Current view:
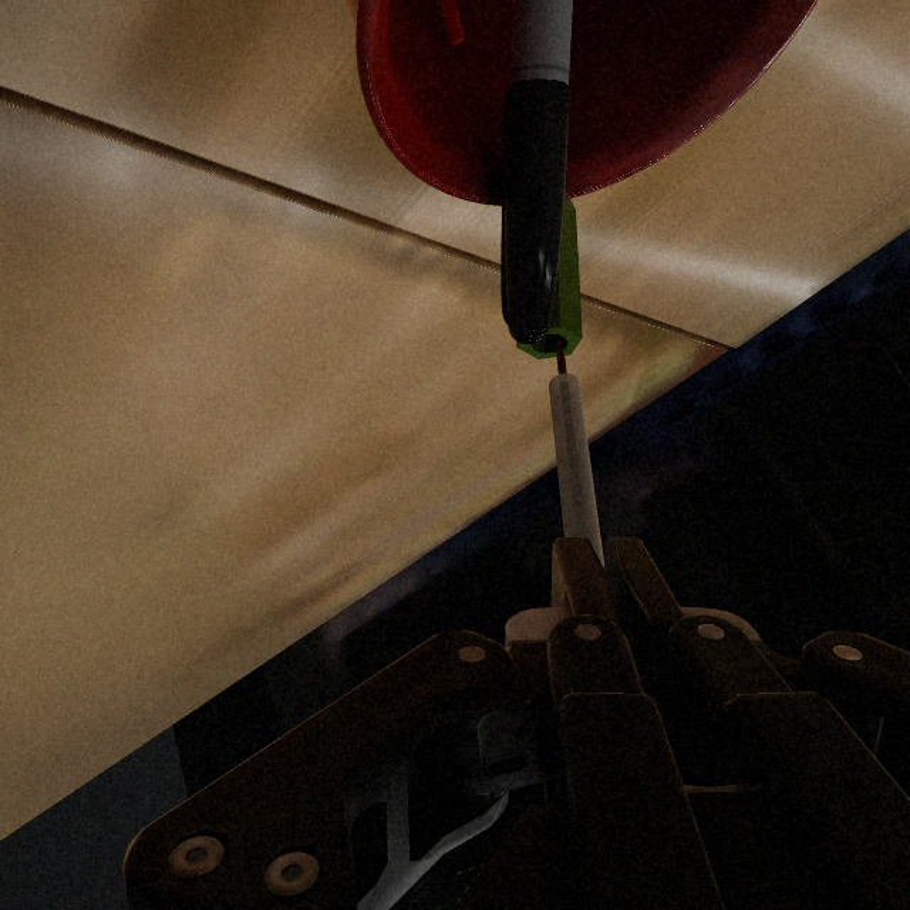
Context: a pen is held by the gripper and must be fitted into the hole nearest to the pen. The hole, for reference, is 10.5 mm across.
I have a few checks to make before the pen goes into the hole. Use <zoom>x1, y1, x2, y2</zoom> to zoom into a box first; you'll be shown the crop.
<zoom>480, 270, 670, 460</zoom>
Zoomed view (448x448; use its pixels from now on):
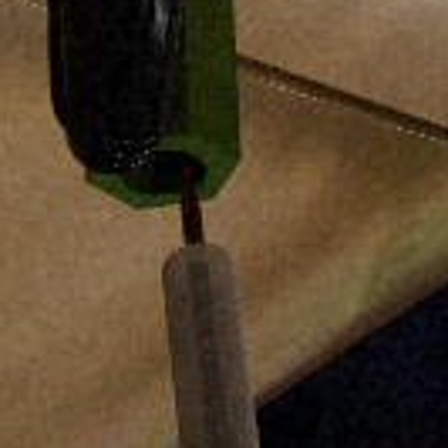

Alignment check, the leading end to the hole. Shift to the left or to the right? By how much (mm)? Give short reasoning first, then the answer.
Leading end at (185, 169), hole at (162, 172)
Gap along the axis ≈ 3.0 mm
Pushed straight in, it lands at (184, 147)
Its miss has a component of 23.3 px to the right
Scale that way ≈ 8.56 px/mm
Offset = 23.3 / 8.56 = 2.7 mm
Answer: 2.7 mm left

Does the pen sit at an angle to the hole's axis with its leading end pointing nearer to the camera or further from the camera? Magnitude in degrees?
16° further

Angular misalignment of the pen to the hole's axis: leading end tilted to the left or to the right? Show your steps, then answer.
Leading end at (185, 169)
30 mm back along its center line: (209, 363)
If it were straight, that would be at (195, 405)
The difference has a component of 14.7 px to the right
At about 9.37 px/mm, that's 14.7 / 9.37 = 1.6 mm
Its tail end leans asin(1.6 / 30) = 3° that way, so its leading end points to the left
Answer: left

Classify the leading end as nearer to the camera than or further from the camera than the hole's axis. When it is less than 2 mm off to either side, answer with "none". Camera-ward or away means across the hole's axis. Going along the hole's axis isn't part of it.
nearer
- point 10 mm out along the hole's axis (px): (165, 246)
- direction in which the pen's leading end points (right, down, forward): [0.00, -0.78, 0.63]
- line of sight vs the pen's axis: 44°
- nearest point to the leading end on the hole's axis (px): (163, 194)
